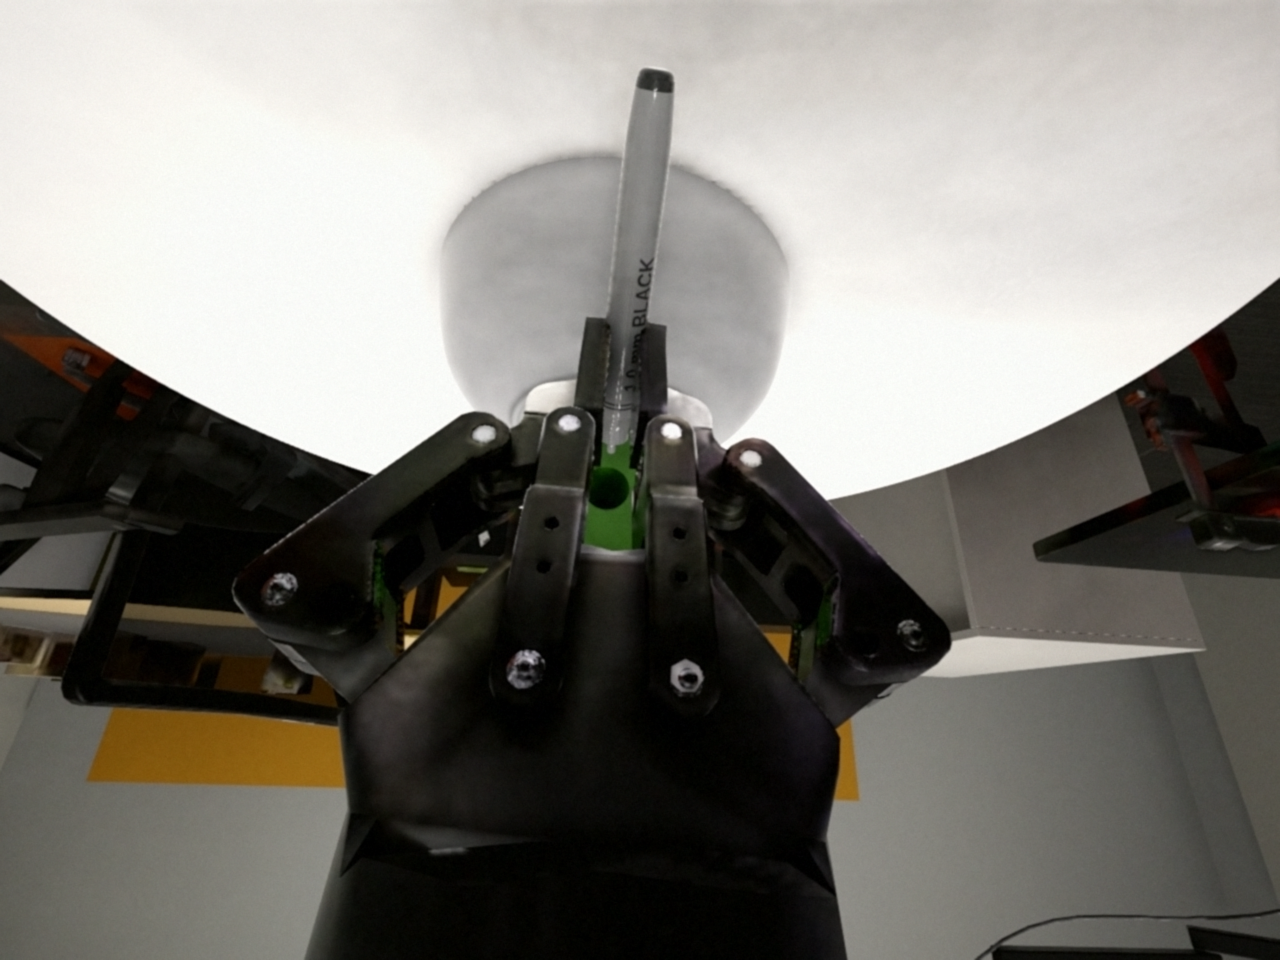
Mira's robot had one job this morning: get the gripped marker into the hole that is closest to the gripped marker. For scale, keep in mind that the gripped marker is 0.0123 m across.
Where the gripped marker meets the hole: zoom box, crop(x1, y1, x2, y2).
crop(480, 300, 750, 570)
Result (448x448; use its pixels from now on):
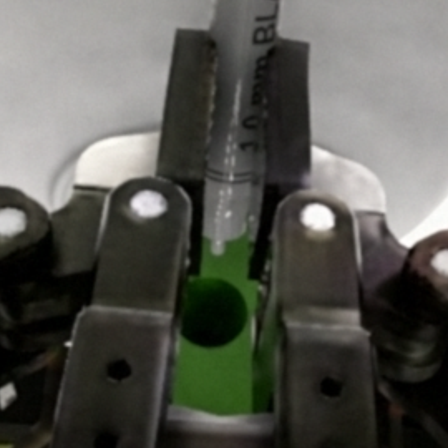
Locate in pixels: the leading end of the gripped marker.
(216, 253)
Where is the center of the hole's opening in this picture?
(209, 312)
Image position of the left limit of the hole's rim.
(172, 307)
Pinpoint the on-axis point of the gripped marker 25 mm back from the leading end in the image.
(230, 142)
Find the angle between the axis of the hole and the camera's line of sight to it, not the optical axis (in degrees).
22
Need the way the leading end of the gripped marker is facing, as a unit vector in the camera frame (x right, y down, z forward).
[-0.13, 0.78, 0.62]
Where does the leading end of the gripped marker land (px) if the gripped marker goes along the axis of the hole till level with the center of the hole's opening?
(209, 311)
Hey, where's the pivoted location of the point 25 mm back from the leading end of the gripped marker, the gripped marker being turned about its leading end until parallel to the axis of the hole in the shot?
(224, 190)
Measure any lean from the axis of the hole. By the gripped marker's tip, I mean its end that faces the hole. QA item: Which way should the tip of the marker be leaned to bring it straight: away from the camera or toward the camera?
The tip should be leaned 28° away from the camera.
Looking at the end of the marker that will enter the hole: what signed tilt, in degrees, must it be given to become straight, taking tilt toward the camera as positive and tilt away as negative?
-28°
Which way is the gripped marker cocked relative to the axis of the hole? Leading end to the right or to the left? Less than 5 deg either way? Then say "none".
none
